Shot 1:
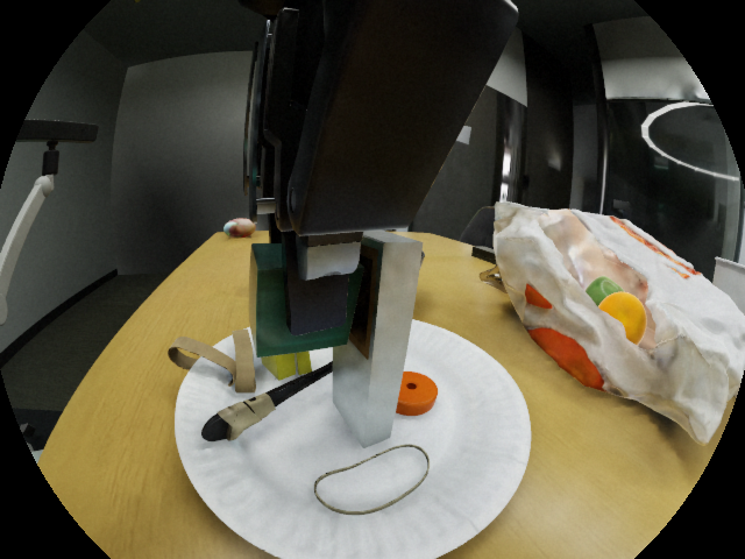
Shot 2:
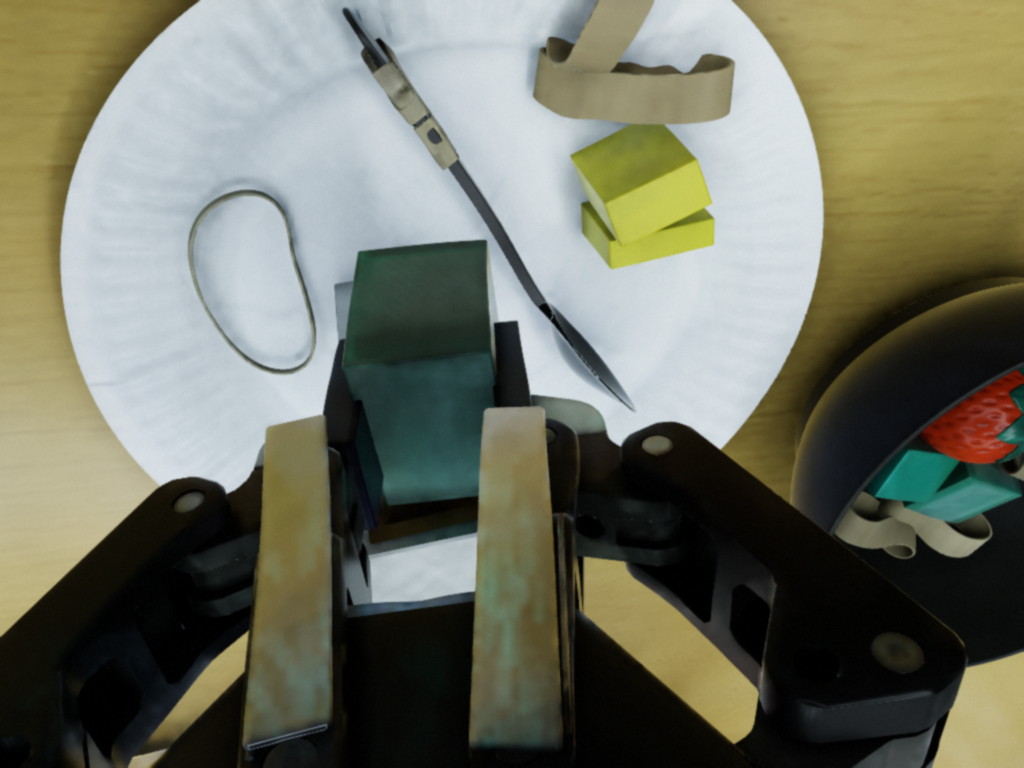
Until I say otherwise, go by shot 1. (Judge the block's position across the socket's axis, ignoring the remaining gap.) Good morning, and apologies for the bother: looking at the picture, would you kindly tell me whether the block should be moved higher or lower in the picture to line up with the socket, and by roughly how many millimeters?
Lower, by 1.4 mm
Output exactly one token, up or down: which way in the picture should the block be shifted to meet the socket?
down
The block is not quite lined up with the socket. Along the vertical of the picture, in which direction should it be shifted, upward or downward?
Downward
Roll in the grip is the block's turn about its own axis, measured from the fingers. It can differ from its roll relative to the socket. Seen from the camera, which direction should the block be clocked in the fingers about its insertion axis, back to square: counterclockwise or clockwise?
counterclockwise
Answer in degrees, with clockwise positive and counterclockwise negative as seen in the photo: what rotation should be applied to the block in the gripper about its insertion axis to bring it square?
-2°
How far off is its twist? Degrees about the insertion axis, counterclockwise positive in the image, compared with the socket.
-10
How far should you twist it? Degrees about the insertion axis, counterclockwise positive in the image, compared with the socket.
+10
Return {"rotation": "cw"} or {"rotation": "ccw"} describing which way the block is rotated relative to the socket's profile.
{"rotation": "cw"}
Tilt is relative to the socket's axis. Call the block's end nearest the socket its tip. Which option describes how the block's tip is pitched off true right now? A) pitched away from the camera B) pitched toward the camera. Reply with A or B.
A
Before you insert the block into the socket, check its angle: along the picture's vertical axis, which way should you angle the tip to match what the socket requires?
Up
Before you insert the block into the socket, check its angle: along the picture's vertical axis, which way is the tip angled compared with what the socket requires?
Down
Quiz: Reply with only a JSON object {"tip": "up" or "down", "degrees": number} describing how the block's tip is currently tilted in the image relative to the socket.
{"tip": "down", "degrees": 3}
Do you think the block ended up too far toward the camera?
No
